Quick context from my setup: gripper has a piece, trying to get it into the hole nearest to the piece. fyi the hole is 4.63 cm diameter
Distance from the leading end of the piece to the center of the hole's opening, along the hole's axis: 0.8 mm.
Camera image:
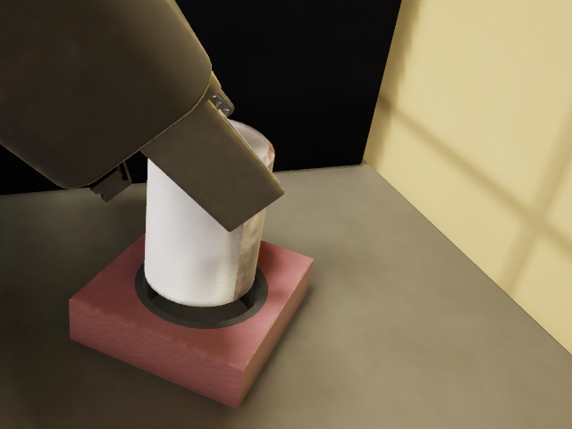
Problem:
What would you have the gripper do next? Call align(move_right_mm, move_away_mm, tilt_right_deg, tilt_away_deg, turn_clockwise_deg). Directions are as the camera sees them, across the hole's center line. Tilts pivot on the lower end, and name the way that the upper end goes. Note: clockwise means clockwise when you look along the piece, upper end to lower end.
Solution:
align(1.5, -5.5, 0, 0, 0)
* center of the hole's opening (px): [202, 282]
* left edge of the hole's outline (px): [143, 277]
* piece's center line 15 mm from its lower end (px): [203, 242]
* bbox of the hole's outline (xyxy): [143, 248, 259, 322]
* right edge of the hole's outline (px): [260, 288]
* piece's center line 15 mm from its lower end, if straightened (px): [203, 242]
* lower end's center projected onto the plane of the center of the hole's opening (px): [199, 274]
